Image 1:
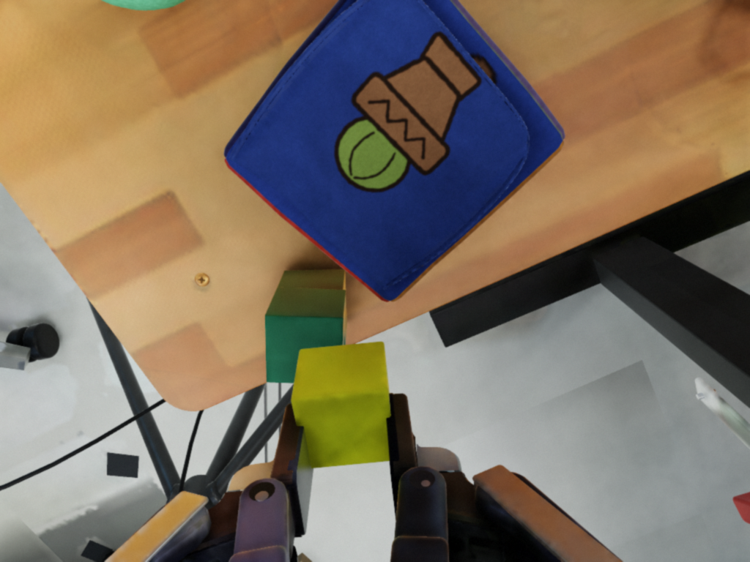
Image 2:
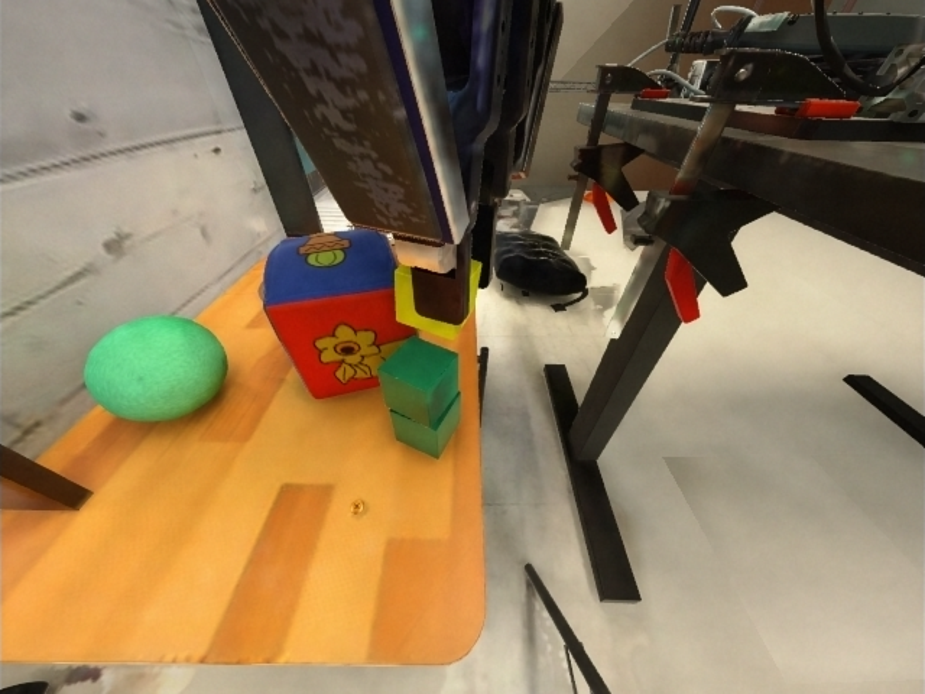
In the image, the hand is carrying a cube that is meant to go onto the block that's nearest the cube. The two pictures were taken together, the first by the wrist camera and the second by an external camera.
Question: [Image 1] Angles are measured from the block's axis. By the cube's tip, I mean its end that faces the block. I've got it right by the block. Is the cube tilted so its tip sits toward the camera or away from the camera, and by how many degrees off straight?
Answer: Tip toward the camera, 6°
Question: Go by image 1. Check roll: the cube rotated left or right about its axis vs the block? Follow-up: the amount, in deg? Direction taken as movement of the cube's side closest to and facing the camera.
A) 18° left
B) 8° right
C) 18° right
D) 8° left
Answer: D
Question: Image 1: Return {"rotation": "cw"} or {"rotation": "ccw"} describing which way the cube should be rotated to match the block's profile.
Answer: {"rotation": "cw"}
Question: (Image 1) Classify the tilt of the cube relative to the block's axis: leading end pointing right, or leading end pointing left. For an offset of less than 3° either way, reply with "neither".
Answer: neither
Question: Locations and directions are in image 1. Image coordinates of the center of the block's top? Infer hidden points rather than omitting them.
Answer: [303, 351]
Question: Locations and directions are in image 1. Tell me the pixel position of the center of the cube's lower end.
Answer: [346, 377]
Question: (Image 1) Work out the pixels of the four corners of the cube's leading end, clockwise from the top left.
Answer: [299, 348], [384, 339], [390, 405], [311, 413]
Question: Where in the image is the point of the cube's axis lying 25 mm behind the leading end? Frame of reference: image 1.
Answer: [345, 428]
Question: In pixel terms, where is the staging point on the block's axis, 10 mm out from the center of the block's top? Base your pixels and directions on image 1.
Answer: [300, 364]
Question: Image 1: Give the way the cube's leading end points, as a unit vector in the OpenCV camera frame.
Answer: [-0.04, -0.46, 0.89]
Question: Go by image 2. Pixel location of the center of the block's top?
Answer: [418, 360]
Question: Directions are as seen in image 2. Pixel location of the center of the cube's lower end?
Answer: [437, 314]
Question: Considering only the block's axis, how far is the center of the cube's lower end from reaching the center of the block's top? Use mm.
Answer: 17.2 mm
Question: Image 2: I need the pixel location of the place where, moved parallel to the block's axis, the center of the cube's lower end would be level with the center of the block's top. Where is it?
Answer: [438, 341]
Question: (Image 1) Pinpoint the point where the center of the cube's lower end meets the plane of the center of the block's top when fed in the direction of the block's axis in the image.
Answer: [348, 354]
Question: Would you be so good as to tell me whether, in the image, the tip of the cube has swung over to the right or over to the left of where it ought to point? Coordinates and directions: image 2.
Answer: It has swung 6° over to the left.
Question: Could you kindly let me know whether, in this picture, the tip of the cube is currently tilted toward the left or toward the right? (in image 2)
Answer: The tip is tilted toward the left.
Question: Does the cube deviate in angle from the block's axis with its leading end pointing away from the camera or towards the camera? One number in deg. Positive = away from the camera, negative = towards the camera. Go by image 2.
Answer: +3
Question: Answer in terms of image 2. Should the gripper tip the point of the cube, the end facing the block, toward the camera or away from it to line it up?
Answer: Toward the camera
